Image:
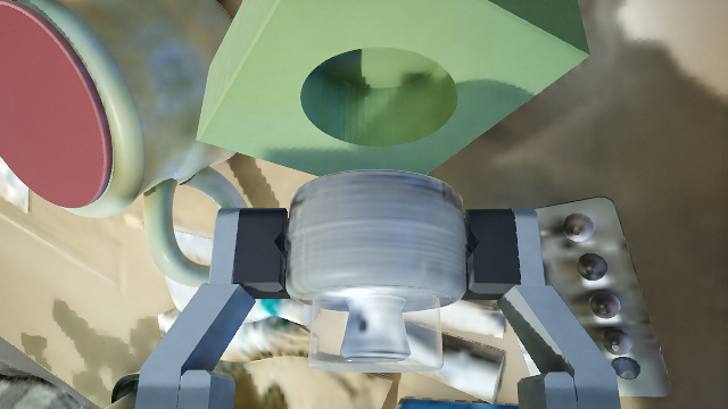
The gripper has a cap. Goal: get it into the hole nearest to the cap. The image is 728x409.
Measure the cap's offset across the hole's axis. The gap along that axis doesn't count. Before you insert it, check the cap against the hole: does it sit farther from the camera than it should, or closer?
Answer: Closer

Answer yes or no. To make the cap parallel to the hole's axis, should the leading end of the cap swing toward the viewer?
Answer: no
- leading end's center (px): [376, 202]
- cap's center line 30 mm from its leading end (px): [375, 333]
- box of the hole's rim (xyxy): [300, 47, 457, 146]
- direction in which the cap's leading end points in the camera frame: [0.01, -0.94, 0.35]
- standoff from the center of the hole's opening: 33 mm
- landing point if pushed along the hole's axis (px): [376, 91]
